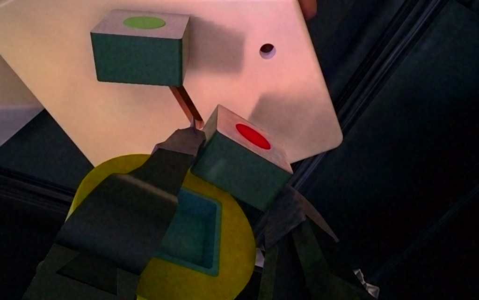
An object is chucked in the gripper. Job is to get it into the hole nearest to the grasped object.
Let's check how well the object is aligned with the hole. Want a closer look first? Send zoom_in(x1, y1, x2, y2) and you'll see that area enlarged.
zoom_in(70, 60, 310, 300)
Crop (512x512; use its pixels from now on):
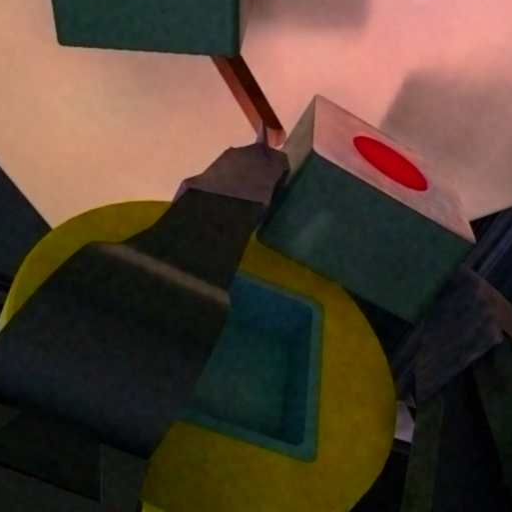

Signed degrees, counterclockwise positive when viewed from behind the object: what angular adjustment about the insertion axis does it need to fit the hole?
+4

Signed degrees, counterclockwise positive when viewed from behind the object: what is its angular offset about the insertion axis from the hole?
-4

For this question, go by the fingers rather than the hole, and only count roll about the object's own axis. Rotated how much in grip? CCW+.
-2°

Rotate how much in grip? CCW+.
+2°

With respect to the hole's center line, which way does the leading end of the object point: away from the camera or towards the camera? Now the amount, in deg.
towards, 11°

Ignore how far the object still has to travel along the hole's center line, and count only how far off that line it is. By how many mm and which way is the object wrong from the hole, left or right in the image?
9.0 mm right

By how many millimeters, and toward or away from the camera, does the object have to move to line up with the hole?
20.9 mm toward the camera.

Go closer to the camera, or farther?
Closer.

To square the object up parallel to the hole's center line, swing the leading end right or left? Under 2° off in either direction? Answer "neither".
neither
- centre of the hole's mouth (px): x=222, y=338
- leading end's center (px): x=335, y=242
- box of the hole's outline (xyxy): [104, 243, 313, 448]
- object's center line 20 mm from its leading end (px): x=387, y=168
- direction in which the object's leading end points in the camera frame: [-0.54, 0.78, 0.32]
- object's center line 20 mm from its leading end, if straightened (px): x=381, y=173
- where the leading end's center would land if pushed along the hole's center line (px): x=293, y=305
